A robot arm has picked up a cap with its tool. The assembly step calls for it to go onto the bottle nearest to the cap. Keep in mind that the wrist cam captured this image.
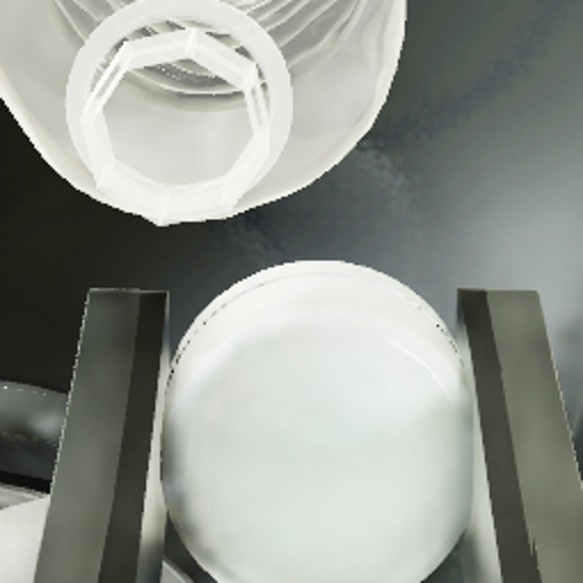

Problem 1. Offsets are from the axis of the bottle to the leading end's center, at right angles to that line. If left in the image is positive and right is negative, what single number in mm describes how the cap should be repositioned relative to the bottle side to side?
+16.8 mm
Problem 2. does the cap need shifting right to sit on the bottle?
no
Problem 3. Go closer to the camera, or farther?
Closer.
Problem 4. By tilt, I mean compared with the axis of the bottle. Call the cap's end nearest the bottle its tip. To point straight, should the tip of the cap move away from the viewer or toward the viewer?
toward
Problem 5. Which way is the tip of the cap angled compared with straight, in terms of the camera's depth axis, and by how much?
Away from the camera, 8°
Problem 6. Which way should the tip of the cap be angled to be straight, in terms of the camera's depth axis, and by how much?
Toward the camera, 8°
